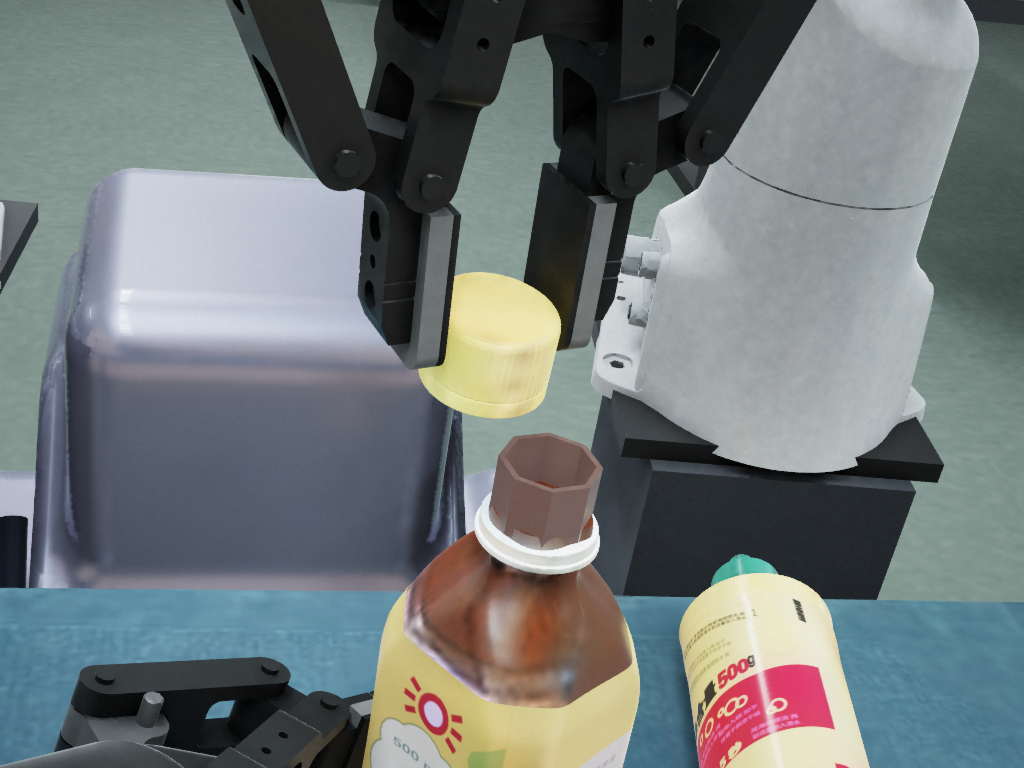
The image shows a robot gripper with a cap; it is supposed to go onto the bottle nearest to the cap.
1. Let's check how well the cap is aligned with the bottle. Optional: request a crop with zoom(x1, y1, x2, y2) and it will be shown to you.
zoom(240, 160, 720, 640)
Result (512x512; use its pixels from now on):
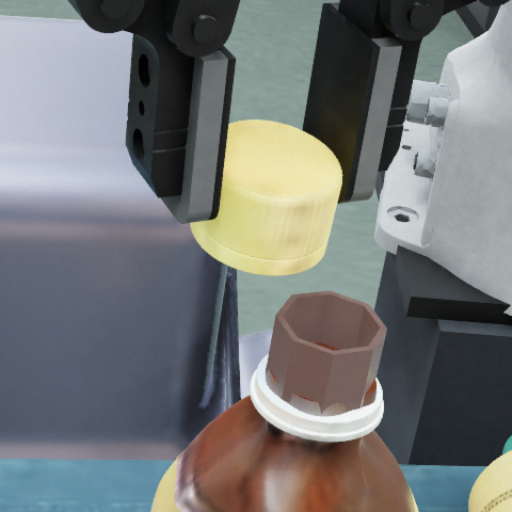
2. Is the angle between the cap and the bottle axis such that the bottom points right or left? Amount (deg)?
Left, 3 degrees
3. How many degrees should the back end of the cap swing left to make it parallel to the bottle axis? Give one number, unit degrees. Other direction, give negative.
+3
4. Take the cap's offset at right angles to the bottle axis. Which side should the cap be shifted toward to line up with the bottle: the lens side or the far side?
the lens side
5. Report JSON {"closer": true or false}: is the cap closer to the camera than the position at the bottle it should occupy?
{"closer": false}
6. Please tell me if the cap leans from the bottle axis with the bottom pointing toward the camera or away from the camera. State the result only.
Away
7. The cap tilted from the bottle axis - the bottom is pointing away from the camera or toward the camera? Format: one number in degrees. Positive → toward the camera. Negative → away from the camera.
-6
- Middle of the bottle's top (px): (331, 321)
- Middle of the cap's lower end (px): (259, 231)
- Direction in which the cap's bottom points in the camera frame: [-0.19, 0.78, 0.59]
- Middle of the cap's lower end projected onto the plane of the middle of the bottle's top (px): (248, 303)
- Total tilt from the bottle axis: 7 degrees
